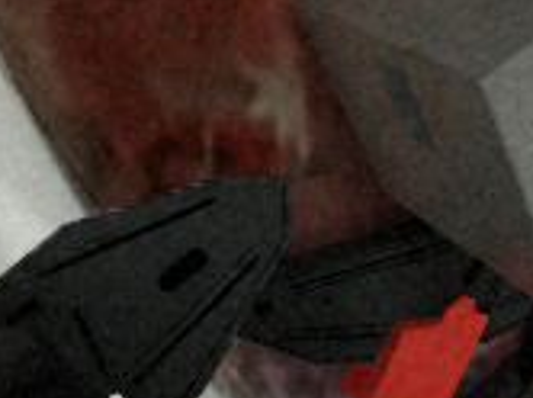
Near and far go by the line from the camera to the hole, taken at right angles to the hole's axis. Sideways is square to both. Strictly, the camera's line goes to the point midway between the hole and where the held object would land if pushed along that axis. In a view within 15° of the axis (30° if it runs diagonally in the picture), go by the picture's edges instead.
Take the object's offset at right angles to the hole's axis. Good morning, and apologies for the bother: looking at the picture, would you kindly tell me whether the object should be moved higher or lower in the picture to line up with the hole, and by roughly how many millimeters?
Lower, by 2 mm
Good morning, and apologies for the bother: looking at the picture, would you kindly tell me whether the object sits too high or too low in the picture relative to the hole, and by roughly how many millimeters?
Too high, by 2 mm
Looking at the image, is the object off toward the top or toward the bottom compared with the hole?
It's off toward the top of the image.
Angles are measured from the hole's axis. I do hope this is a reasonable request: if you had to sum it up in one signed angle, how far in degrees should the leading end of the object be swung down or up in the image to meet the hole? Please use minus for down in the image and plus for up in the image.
-7°
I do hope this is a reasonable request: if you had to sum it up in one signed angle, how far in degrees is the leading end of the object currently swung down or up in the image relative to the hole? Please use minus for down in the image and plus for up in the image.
+7°
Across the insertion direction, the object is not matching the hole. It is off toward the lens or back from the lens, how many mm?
Back from the lens, 4 mm.
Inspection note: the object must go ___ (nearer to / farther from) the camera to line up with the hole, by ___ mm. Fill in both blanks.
Nearer to, 4 mm
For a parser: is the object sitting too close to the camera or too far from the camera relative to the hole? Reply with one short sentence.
It is too far from the camera.
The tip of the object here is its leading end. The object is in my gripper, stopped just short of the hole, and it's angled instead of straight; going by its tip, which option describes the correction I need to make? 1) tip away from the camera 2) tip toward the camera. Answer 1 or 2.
2
